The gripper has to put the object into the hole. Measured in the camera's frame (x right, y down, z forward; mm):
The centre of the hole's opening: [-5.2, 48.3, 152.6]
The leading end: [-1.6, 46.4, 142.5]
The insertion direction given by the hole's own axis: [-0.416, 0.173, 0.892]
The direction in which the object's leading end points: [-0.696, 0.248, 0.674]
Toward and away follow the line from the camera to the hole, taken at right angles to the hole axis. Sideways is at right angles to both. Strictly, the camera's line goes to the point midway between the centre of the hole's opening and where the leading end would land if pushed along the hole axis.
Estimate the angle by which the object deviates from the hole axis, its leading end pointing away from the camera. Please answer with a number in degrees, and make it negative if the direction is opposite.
-17
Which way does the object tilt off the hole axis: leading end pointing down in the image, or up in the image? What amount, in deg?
12 degrees down
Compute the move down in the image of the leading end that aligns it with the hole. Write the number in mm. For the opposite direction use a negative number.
0
